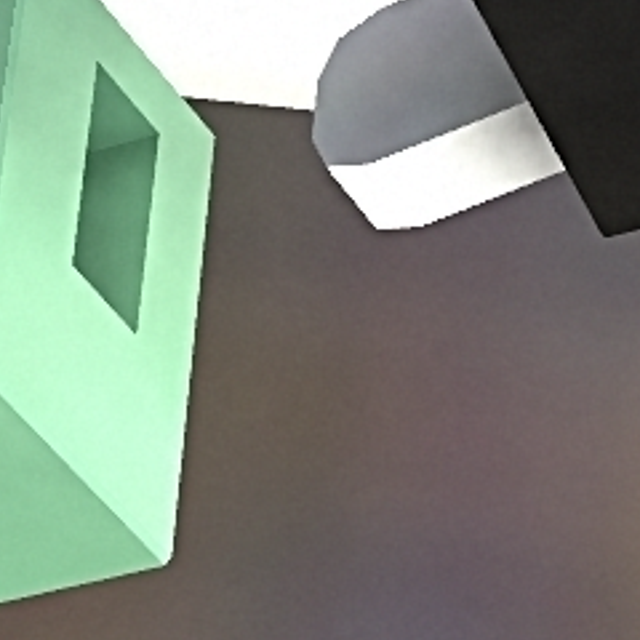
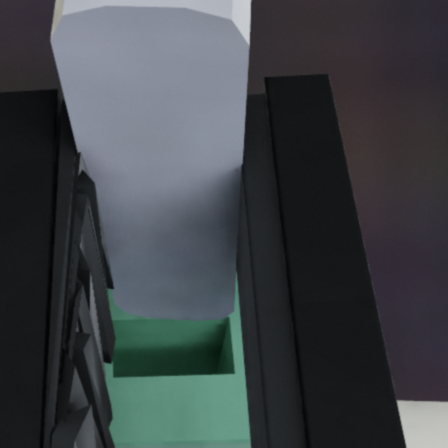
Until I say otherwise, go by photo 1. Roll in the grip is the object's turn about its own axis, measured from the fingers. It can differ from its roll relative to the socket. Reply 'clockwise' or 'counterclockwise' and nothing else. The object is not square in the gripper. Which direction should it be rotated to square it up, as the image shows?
counterclockwise
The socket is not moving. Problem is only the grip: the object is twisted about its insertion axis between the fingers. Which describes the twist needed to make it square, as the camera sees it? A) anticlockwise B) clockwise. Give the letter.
A
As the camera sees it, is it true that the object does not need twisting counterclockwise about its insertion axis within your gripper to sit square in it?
No
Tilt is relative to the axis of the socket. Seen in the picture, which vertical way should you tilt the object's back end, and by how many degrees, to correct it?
Down, 6°
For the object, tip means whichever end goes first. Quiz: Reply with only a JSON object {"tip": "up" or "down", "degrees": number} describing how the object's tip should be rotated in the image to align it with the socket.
{"tip": "up", "degrees": 6}
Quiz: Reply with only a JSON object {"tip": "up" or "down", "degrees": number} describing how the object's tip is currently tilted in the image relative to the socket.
{"tip": "down", "degrees": 6}
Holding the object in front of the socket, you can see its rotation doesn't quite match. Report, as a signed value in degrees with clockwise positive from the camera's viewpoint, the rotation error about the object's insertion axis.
+7 degrees
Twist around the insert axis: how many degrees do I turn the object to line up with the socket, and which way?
7°, counterclockwise
